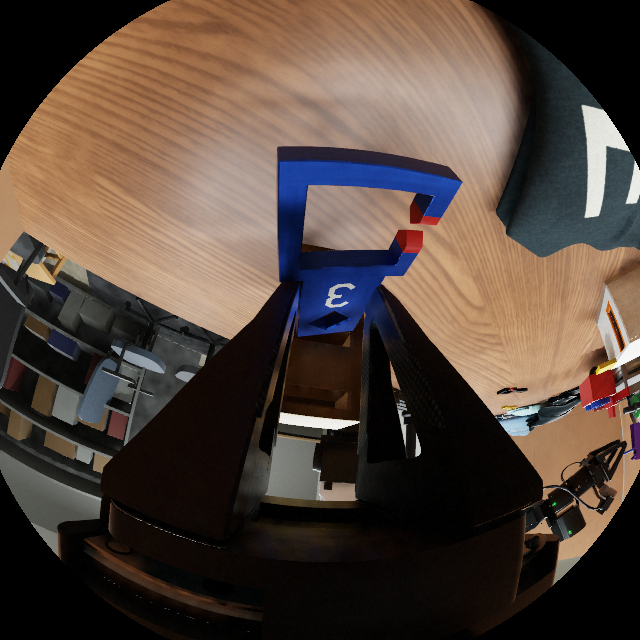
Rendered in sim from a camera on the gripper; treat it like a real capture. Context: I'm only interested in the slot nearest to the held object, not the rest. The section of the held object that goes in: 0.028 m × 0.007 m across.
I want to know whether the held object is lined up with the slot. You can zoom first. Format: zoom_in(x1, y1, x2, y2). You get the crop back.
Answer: zoom_in(140, 110, 470, 440)
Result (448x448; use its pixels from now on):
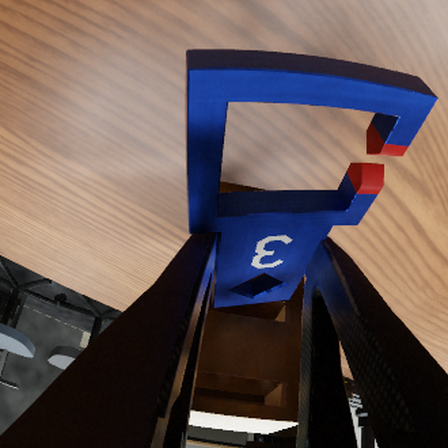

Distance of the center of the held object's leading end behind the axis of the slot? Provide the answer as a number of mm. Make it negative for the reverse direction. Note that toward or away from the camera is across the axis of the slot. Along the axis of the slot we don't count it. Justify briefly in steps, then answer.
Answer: Leading end at (250, 295), slot at (246, 305)
Gap along the axis ≈ 2.5 mm
Pushed straight in, it lands at (249, 298)
Its miss has a component of 8.2 px away from the viewer
Scale that way ≈ 2.43 px/mm
Offset = 8.2 / 2.43 = 3.4 mm
Answer: 3.4

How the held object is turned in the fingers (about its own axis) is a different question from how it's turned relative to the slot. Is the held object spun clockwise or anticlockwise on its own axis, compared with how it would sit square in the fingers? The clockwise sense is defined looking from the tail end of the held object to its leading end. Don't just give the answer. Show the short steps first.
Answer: Across its leading end, its midline runs from (211, 299) to (287, 291)
Square in the fingers, that would run from (211, 289) to (288, 299)
So it's rolled about 15° anticlockwise
Answer: Anticlockwise

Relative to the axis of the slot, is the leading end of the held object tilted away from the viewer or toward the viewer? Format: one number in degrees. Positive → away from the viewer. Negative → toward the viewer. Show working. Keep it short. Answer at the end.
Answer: Leading end at (250, 295)
50 mm back along its center line: (280, 206)
If it were straight, that would be at (288, 197)
The difference has a component of 10.9 px toward the viewer
At about 2.92 px/mm, that's 10.9 / 2.92 = 3.7 mm
Its tail end leans asin(3.7 / 50) = 4° that way, so its leading end points away from the viewer
Answer: 4

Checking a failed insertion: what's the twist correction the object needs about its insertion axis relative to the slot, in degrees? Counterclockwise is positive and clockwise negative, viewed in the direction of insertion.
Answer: -15°

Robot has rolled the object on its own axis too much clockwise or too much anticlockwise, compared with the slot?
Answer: anticlockwise

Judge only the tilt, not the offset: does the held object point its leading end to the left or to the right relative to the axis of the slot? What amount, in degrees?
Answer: Right, 1°
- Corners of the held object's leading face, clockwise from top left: (210, 290), (285, 282), (289, 299), (213, 308)
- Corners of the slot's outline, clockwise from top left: (207, 289), (285, 301), (285, 321), (204, 309)
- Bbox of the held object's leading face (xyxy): [210, 282, 289, 308]
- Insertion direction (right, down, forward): [-0.16, 0.48, 0.86]
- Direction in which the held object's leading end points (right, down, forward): [-0.12, 0.43, 0.89]
